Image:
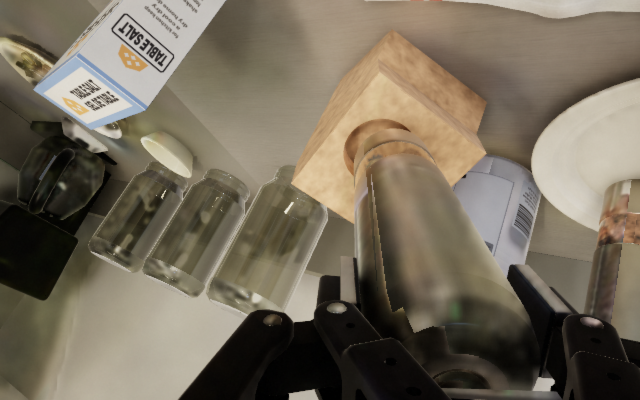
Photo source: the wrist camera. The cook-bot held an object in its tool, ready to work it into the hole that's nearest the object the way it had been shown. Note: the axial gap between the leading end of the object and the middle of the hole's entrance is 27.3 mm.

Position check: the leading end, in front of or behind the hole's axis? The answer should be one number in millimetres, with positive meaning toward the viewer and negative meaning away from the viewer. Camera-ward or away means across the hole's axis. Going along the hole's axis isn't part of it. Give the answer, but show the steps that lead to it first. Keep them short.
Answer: Leading end at [391, 165], hole at [380, 153]
Gap along the axis ≈ 27.3 mm
Pushed straight in, it lands at [389, 149]
Its miss has a component of 3.8 px toward the viewer
Scale that way ≈ 1.18 px/mm
Offset = 3.8 / 1.18 = 3.2 mm
So: +3.2

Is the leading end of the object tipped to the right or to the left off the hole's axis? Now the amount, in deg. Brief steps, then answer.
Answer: Leading end at [391, 165]
50 mm back along its center line: [398, 189]
If it were straight, that would be at [395, 202]
The difference has a component of 3.8 px to the right
At about 1.66 px/mm, that's 3.8 / 1.66 = 2.3 mm
Its tail end leans asin(2.3 / 50) = 3° that way, so its leading end points to the left
So: left, 3°

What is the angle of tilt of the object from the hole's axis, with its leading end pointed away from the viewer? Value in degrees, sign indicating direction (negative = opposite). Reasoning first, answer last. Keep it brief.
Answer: If it were straight, the object would be seen about 27° from end-on
It's seen about 18° from end-on
Its tail end leans 27 - 18 = 9° toward the viewer, so its leading end points away from the viewer
So: +9

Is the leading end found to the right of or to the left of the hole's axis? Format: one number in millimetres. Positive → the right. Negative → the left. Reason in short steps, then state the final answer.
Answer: Leading end at [391, 165], hole at [380, 153]
Gap along the axis ≈ 27.3 mm
Pushed straight in, it lands at [389, 149]
Its miss has a component of 10.0 px to the right
Scale that way ≈ 1.32 px/mm
Offset = 10.0 / 1.32 = 7.6 mm
So: +7.6

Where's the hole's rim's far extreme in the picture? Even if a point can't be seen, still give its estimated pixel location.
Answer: [383, 185]

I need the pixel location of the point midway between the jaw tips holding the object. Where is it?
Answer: [426, 280]

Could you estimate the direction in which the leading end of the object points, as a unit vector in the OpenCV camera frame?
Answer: [0.07, -0.37, 0.93]
